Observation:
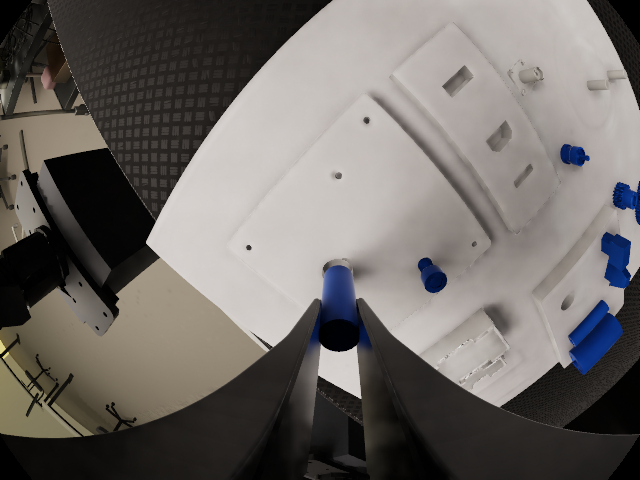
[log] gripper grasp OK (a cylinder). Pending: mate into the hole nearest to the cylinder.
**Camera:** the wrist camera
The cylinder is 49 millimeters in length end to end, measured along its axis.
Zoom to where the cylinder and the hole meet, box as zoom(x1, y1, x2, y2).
zoom(270, 240, 390, 360)
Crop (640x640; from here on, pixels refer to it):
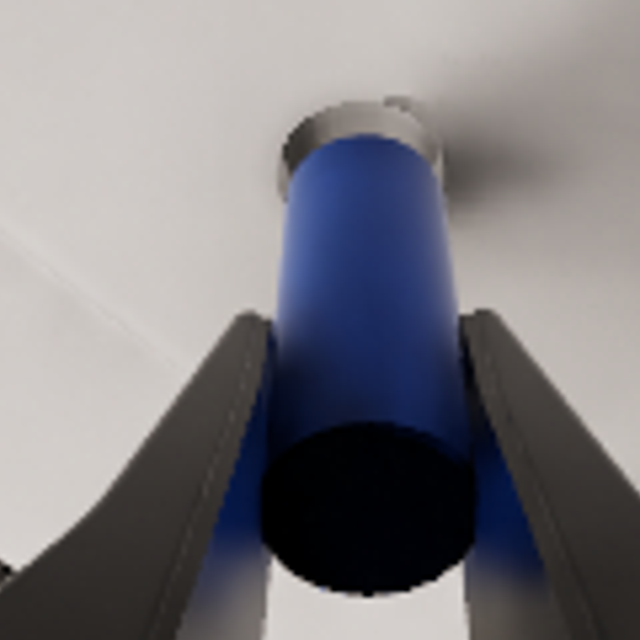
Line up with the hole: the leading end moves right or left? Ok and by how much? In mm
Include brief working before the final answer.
Leading end at (365, 205), hole at (360, 176)
Gap along the axis ≈ 5.0 mm
Pushed straight in, it lands at (364, 180)
Its miss has a component of 4.5 px right
Scale that way ≈ 9.72 px/mm
Offset = 4.5 / 9.72 = 0.5 mm
So: left, 0.5 mm
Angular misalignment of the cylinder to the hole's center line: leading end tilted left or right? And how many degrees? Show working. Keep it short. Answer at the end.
Leading end at (365, 205)
30 mm back along its center line: (368, 369)
If it were straight, that would be at (366, 390)
The difference has a component of 1.9 px right
At about 12.42 px/mm, that's 1.9 / 12.42 = 0.2 mm
Its back end leans asin(0.2 / 30) = 0° that way
So: 0°
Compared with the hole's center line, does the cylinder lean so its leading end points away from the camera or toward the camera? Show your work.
If it were straight, the cylinder would be seen about 30° from end-on
It's seen about 26° from end-on
Its back end leans 30 - 26 = 4° toward the camera, so its leading end points away from the camera
So: away
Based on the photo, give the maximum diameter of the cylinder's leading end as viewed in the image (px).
158 px
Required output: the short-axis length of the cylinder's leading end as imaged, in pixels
141 px
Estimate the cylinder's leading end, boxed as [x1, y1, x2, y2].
[285, 132, 444, 274]
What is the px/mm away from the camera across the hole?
8.5
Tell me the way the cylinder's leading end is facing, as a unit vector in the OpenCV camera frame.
[0.06, -0.31, 0.95]
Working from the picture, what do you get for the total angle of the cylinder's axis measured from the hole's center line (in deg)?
4°
